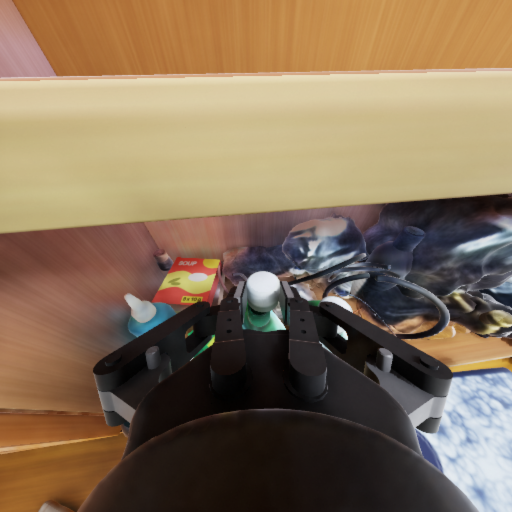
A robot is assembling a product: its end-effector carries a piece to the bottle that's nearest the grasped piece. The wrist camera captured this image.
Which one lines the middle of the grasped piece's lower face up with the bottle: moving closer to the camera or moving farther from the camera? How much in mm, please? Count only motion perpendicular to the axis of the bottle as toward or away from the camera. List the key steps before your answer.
Lower end at (263, 298), bottle at (259, 306)
Gap along the axis ≈ 2.2 mm
Pushed straight on, it lands at (263, 299)
Its miss has a component of 6.6 px farther from the camera
Scale that way ≈ 0.93 px/mm
Offset = 6.6 / 0.93 = 7.1 mm
Answer: 7.1 mm closer

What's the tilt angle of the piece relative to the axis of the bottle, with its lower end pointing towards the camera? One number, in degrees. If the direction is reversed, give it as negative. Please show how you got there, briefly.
Lower end at (263, 298)
20 mm back along its center line: (263, 284)
If it were straight, that would be at (263, 286)
The difference has a component of 2.6 px farther from the camera
At about 0.92 px/mm, that's 2.6 / 0.92 = 2.8 mm
Its top leans asin(2.8 / 20) = 8° that way, so its lower end points closer to the camera
Answer: +8

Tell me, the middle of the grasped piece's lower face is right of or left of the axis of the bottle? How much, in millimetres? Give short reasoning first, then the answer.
Lower end at (263, 298), bottle at (259, 306)
Gap along the axis ≈ 2.2 mm
Pushed straight on, it lands at (263, 299)
Its miss has a component of 3.8 px right
Scale that way ≈ 1.02 px/mm
Offset = 3.8 / 1.02 = 3.7 mm
Answer: 3.7 mm right
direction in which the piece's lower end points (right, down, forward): [0.02, 0.79, 0.61]
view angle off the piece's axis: 38°
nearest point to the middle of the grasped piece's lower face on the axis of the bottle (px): (259, 305)
